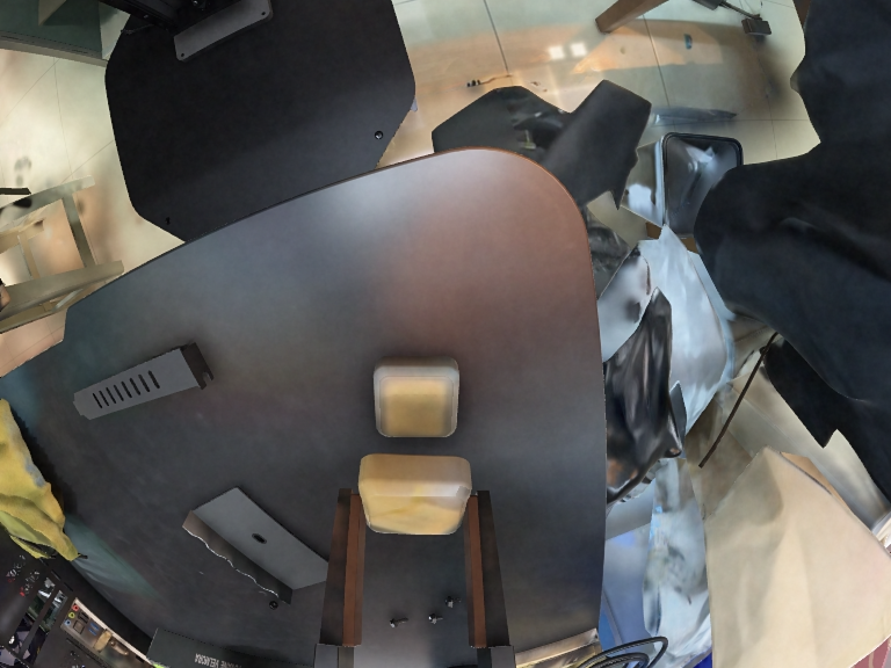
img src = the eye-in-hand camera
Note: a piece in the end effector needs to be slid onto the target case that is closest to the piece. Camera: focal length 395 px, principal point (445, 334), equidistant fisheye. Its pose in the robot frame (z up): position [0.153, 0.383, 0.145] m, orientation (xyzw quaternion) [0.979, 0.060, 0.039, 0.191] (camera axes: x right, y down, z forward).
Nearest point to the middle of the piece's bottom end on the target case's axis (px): (415, 467)
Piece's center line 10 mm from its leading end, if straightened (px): (414, 503)
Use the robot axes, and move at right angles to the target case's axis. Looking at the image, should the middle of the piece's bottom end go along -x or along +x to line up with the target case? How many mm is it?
0.3 mm -x
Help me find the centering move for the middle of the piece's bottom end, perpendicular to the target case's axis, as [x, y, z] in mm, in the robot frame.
[-0.3, 6.4, 0.0]
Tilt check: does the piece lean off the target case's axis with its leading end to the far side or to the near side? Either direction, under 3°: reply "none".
Near side
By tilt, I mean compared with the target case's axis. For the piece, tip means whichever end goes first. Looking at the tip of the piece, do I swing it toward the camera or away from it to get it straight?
Away
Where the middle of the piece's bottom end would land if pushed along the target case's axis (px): (415, 421)
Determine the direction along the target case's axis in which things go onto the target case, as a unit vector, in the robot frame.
[0.00, 0.00, -1.00]
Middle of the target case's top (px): (416, 408)
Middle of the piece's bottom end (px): (414, 481)
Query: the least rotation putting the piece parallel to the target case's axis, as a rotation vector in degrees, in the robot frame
[-16, -1, 0]
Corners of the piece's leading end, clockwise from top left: (359, 450), (471, 454), (459, 504), (367, 502)
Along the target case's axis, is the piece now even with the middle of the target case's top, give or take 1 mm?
No
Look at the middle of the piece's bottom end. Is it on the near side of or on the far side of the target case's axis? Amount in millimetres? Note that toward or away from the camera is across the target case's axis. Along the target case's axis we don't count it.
6.4 mm to the far side
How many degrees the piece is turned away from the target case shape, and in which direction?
2.0° clockwise
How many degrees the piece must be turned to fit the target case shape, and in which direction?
2.0° counterclockwise
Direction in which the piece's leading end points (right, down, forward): [-0.04, -0.62, 0.78]
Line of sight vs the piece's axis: 59.7°
